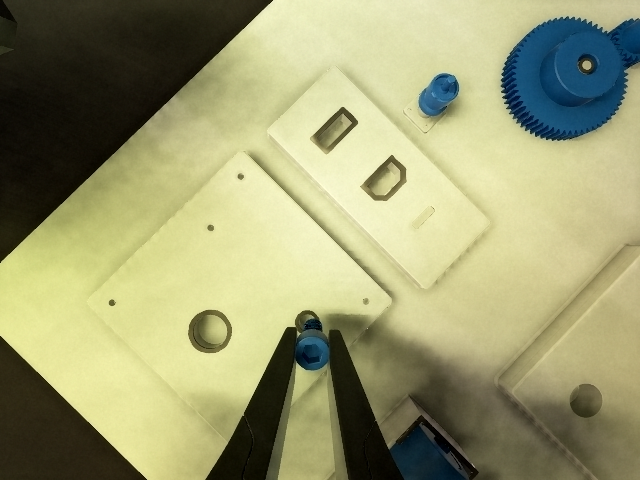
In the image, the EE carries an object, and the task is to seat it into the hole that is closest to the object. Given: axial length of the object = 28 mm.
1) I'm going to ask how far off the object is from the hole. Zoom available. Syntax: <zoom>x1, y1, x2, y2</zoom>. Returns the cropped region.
<zoom>270, 270, 370, 370</zoom>
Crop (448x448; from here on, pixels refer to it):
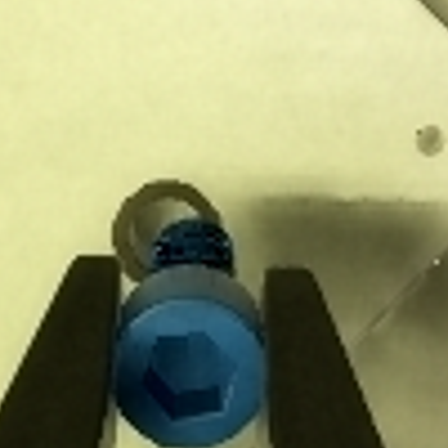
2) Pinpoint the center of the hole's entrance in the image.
[167, 237]
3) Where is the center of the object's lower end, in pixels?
[193, 255]
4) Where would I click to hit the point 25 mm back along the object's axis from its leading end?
[189, 359]
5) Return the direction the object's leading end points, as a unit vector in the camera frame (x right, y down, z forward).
[-0.01, -0.07, 1.00]
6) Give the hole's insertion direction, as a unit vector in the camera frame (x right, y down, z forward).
[-0.03, 0.02, 1.00]
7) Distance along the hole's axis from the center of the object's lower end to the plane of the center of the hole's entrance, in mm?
Can't tell exactly when looking along the axis: about 15 to 32 mm. A side view would settle it.
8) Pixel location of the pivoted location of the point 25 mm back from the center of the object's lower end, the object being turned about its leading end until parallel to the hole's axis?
[195, 334]
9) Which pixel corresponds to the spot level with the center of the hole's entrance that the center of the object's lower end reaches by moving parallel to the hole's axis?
[192, 214]
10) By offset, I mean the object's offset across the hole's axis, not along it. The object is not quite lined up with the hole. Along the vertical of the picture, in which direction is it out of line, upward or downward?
Upward
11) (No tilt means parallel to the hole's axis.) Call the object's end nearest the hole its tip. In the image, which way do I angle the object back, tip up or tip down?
Tip down
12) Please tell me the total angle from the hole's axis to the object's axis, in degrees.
5°
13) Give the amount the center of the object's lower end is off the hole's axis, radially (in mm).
3.9 mm
